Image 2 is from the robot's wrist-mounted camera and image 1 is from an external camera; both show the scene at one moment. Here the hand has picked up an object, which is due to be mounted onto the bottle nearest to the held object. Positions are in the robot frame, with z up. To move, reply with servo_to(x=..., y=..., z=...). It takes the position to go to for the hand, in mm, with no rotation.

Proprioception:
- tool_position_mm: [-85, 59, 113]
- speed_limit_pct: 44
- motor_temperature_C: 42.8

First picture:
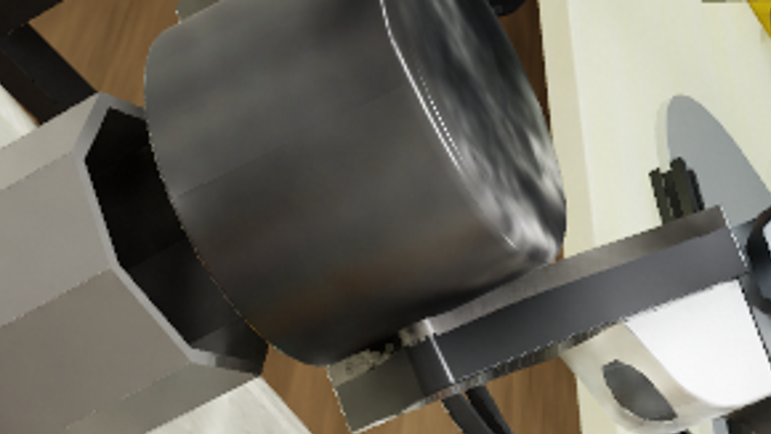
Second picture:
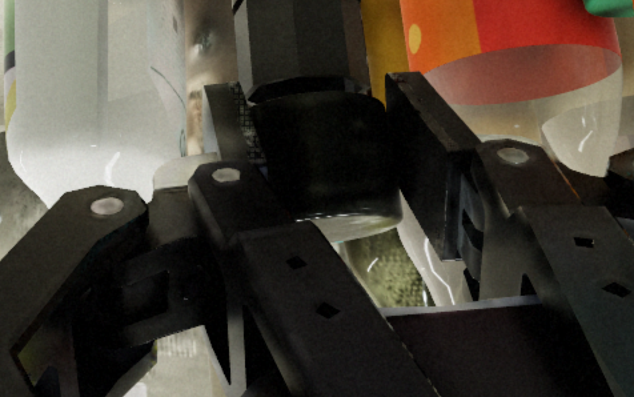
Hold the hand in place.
servo_to(x=-85, y=59, z=113)
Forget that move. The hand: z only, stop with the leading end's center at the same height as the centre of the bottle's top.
servo_to(x=-85, y=59, z=107)
